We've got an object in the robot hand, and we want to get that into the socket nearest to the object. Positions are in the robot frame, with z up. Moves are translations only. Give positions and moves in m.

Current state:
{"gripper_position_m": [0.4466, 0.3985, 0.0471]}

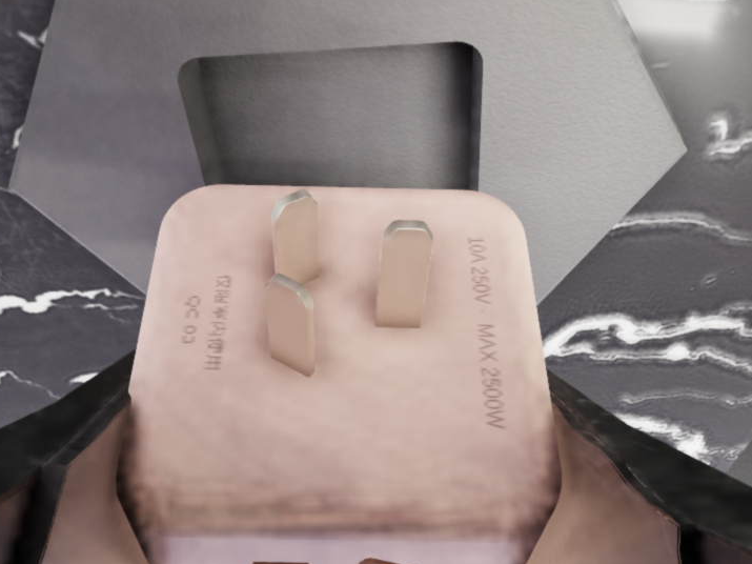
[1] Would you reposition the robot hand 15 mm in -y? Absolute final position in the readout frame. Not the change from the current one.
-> [0.4466, 0.3835, 0.0471]
